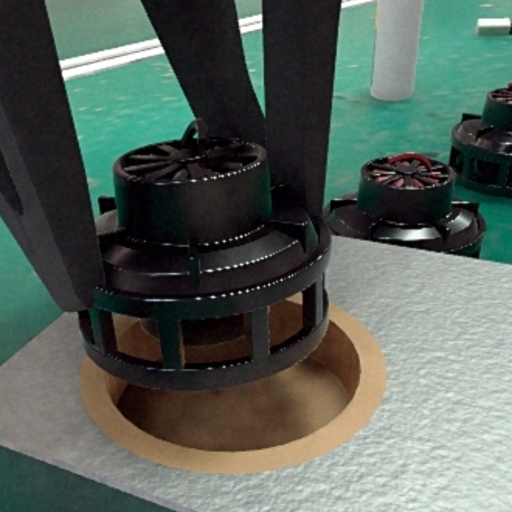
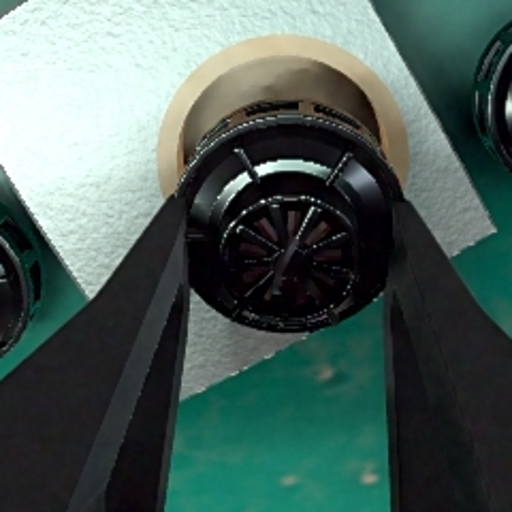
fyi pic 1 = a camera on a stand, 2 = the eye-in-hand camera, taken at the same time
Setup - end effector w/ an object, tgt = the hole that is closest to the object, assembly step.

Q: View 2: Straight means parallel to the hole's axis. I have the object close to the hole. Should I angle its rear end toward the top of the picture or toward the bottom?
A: Top

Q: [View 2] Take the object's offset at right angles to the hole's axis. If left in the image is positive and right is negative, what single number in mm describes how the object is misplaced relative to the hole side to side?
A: -0.8 mm

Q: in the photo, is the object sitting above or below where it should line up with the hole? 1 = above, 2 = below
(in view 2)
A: 2

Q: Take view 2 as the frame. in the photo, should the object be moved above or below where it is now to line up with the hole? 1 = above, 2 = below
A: 1
